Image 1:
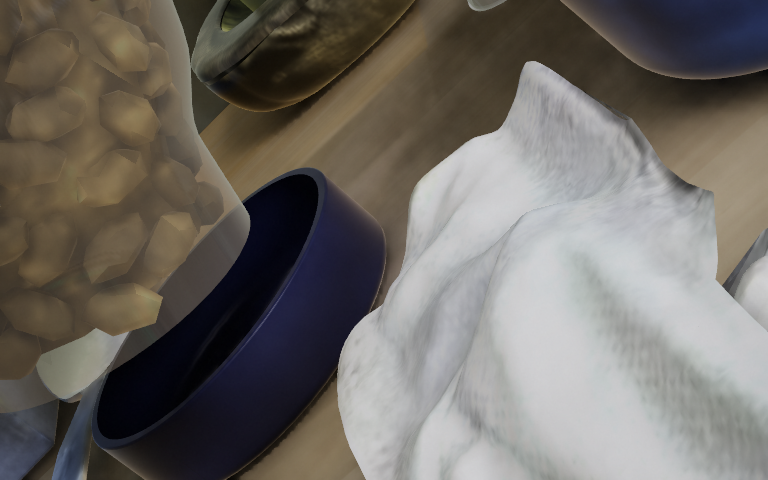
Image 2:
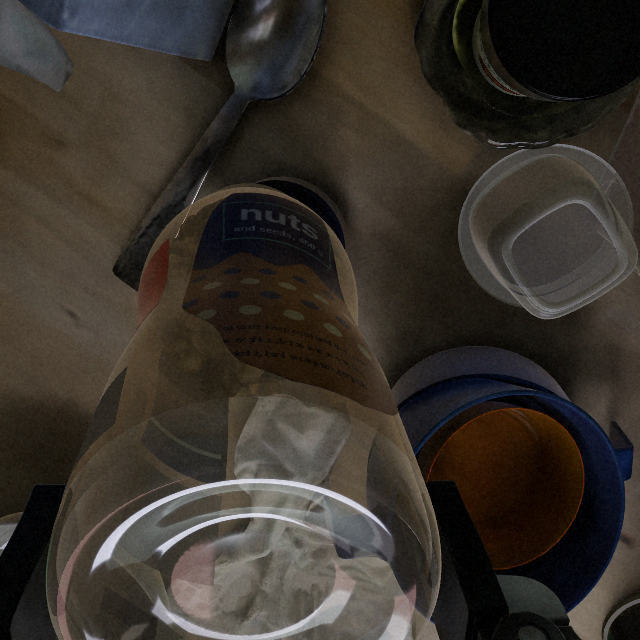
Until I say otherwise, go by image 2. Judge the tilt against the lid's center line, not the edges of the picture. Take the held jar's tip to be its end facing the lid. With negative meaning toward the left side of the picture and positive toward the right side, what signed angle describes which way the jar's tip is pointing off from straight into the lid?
-14°
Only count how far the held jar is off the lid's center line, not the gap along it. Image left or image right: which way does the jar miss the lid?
Image left
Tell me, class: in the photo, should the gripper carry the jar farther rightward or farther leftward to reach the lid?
It should carry it farther rightward.
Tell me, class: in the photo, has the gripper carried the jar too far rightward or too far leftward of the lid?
It has carried it too far leftward.
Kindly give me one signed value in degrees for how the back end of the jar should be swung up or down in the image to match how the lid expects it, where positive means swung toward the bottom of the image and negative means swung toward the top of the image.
-7°
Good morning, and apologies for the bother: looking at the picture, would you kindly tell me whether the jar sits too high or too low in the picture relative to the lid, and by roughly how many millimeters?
Too high, by 3.5 mm
